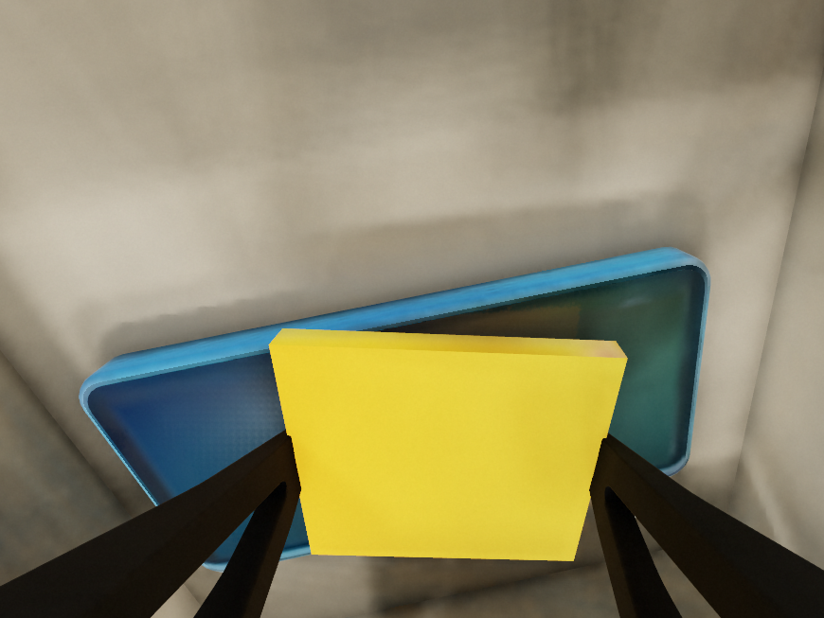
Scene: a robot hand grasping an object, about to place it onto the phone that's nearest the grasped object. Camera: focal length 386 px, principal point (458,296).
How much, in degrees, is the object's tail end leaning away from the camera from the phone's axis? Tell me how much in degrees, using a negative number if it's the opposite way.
+0.4
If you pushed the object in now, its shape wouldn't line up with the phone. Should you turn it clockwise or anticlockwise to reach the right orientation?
Turn it anticlockwise.
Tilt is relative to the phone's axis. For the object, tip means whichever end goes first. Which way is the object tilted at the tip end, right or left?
Right
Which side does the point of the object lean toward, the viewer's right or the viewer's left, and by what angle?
The viewer's right, 6.7°
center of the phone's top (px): (429,438)
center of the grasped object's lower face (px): (446,449)
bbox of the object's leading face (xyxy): [282, 328, 616, 538]
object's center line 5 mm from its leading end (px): (445,463)
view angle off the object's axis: 46.7 deg
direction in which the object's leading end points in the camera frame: [0.01, -0.42, 0.91]
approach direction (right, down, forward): [-0.11, -0.41, 0.91]
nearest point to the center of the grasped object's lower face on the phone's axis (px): (429,452)
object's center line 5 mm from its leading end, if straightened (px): (448,462)
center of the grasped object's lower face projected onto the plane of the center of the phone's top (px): (445,434)
